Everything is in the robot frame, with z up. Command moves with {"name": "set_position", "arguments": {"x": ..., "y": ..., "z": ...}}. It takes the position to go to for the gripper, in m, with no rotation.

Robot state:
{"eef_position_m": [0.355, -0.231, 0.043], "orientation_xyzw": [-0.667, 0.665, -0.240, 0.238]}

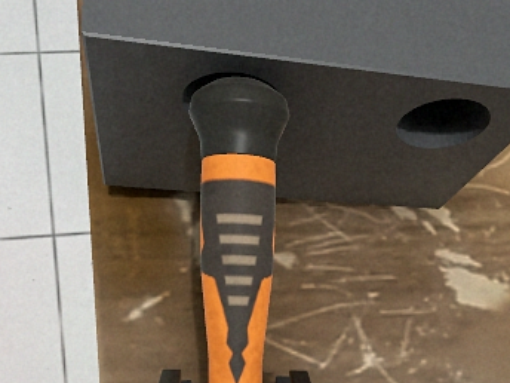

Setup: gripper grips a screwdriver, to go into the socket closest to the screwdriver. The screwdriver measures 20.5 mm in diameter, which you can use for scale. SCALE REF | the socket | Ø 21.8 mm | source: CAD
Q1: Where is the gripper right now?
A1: [0.355, -0.231, 0.043]
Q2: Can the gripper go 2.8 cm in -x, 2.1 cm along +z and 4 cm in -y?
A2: {"name": "set_position", "arguments": {"x": 0.327, "y": -0.271, "z": 0.064}}
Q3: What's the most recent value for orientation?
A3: [-0.667, 0.665, -0.240, 0.238]
